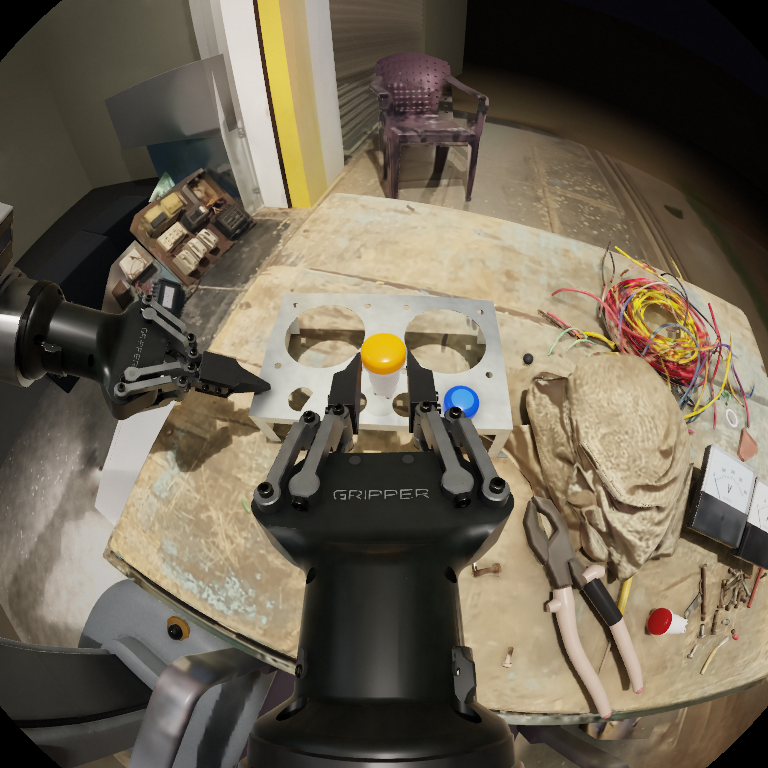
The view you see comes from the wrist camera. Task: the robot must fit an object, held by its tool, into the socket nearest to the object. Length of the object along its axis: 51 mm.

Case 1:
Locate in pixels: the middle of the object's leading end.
(384, 391)

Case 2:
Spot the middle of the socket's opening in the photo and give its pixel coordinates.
(406, 404)

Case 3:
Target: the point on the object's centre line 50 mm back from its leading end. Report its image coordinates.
(383, 346)

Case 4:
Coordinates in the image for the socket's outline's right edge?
(420, 405)

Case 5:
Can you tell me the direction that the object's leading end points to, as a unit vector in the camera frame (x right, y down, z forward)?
[0.02, 0.55, 0.84]

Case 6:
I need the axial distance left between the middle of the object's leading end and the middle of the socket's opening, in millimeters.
19.7 mm

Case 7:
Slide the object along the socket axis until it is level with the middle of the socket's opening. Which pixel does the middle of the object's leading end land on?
(385, 404)

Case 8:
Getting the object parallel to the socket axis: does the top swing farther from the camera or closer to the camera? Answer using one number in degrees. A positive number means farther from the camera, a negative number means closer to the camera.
-2

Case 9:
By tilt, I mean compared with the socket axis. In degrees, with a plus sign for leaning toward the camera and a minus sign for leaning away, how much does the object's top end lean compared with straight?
-2°

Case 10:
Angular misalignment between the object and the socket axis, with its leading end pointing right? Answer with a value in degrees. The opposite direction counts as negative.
1

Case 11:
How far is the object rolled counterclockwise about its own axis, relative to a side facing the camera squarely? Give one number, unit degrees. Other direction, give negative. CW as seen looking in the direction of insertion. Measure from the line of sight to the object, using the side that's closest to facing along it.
-24

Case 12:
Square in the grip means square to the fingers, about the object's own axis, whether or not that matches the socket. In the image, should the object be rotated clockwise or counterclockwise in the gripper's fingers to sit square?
counterclockwise

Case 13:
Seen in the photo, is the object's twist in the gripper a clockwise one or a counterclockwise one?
It's a clockwise twist.

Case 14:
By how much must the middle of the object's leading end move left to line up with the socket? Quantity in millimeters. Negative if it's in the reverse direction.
-16.1

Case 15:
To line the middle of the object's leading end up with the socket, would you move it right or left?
right
